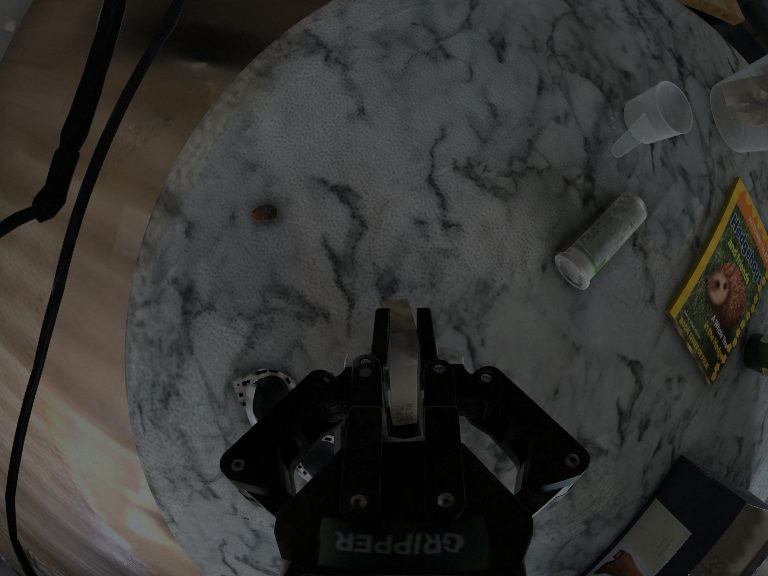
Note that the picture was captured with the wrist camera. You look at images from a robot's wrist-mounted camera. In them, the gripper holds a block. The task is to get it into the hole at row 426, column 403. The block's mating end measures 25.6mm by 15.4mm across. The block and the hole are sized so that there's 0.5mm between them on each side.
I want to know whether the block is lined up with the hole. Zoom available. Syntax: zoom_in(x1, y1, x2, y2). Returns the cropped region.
zoom_in(310, 300, 500, 490)
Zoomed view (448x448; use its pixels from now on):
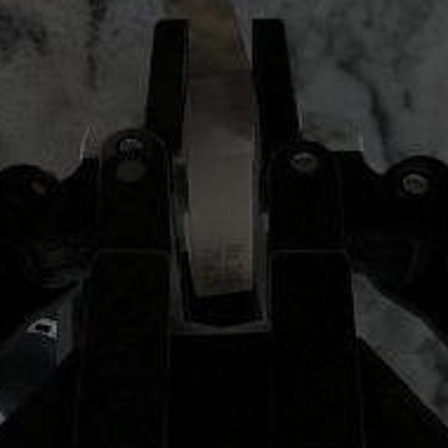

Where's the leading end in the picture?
[217, 256]

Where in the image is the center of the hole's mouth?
[219, 297]

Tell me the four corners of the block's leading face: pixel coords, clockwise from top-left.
[183, 224], [237, 216], [253, 290], [195, 299]

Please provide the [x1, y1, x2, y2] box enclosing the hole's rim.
[183, 253, 258, 344]

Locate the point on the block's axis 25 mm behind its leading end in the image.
[211, 196]

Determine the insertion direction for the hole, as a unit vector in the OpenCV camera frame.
[0.08, 0.81, 0.58]

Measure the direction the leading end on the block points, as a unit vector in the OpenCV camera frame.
[0.09, 0.82, 0.56]

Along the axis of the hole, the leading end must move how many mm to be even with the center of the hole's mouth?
4 mm

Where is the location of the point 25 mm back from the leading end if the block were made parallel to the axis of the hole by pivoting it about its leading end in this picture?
[212, 198]

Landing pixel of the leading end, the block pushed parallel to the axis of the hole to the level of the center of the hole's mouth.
[218, 264]

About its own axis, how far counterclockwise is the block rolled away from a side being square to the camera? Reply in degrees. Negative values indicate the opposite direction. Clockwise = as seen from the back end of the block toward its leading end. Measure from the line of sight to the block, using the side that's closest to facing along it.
4

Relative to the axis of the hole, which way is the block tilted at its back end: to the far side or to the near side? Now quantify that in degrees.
far side, 1°

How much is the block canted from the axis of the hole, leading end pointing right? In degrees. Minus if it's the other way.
0

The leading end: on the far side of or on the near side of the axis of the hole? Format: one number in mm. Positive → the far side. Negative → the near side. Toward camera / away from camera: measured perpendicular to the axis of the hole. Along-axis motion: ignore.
11

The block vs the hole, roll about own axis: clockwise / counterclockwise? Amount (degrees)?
counterclockwise, 2°

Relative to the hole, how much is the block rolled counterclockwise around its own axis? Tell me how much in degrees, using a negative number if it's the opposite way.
2

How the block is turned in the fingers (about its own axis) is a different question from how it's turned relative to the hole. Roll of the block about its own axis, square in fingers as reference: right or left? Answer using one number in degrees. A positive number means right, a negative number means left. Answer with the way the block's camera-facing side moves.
8
